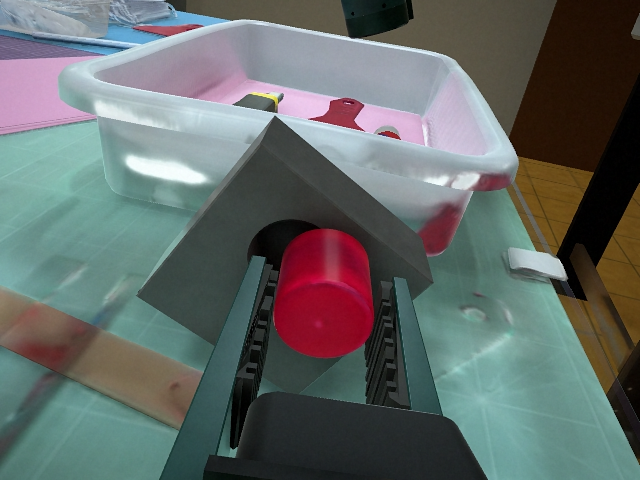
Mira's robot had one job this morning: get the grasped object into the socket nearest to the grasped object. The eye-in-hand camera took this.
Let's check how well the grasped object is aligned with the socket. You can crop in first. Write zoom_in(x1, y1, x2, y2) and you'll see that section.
zoom_in(180, 110, 480, 410)
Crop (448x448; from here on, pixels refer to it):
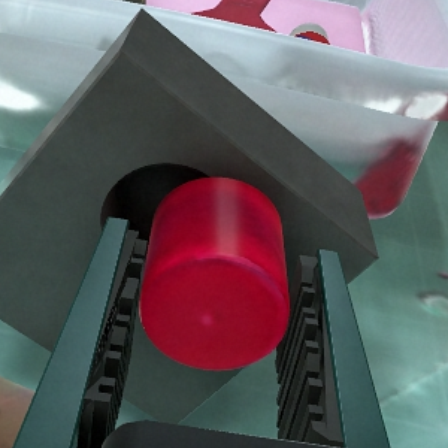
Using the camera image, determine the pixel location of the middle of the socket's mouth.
[168, 223]
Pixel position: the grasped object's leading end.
[216, 231]
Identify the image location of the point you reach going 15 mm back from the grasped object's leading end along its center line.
[213, 273]
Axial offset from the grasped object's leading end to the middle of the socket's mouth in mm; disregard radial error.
1.8 mm
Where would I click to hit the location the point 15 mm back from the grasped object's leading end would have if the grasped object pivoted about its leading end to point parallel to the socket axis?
[213, 270]
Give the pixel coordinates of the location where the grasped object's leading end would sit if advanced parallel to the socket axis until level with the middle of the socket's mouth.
[217, 226]
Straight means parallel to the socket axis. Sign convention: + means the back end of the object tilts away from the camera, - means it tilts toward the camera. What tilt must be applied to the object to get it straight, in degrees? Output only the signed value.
-3
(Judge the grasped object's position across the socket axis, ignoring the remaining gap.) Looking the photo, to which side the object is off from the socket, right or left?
Right
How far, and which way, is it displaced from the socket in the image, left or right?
10.9 mm right
